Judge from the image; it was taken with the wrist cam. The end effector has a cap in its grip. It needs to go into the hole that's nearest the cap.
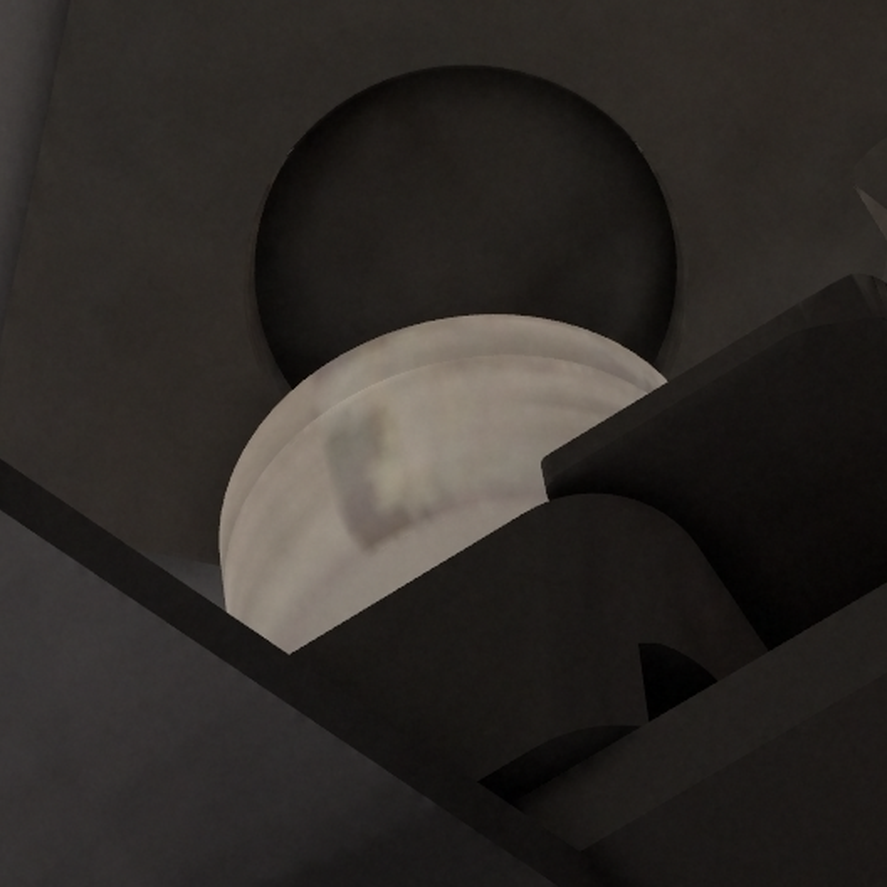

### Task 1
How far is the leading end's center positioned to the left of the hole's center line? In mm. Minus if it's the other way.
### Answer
0.0
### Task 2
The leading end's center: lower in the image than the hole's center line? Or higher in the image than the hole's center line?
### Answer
Lower
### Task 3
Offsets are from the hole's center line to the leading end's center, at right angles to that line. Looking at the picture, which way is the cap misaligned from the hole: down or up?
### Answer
Down
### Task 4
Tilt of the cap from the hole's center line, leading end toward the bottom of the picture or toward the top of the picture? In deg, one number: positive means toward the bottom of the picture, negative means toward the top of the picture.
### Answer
-24
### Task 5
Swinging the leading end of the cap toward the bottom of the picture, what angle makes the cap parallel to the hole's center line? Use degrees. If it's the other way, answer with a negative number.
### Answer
+24
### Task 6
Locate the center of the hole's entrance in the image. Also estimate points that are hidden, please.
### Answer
[466, 286]
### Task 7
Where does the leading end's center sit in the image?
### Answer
[467, 514]
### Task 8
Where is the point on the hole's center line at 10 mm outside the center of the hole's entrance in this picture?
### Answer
[467, 301]
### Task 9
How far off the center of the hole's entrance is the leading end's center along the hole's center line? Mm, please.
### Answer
Unclear from nearly end-on: about 8 to 32 mm. A look from the side would help.
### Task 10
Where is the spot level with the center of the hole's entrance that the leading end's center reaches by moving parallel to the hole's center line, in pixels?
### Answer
[466, 446]
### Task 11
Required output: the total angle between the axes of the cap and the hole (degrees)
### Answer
26
